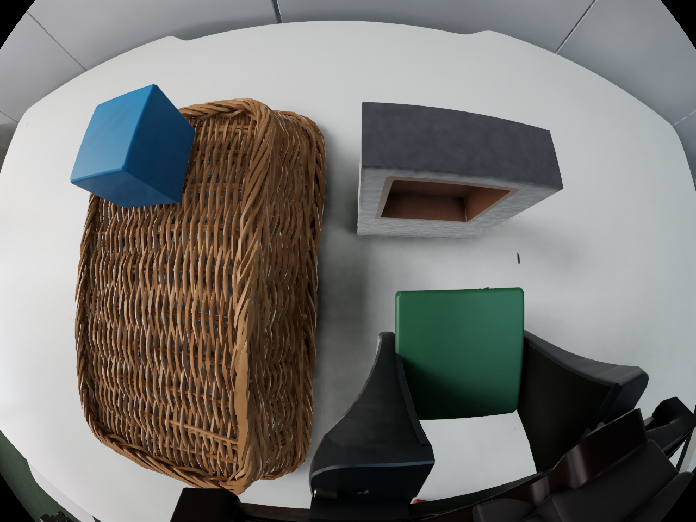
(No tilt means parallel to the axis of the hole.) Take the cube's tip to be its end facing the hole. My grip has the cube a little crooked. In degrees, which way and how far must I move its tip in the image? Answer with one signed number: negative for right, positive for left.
-2°

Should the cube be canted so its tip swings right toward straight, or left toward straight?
Right

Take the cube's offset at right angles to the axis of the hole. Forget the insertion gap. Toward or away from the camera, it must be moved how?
Away from the camera

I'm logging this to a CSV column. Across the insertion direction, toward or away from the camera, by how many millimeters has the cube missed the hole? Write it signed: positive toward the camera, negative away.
5

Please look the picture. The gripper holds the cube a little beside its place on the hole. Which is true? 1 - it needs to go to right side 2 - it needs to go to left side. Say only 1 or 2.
2
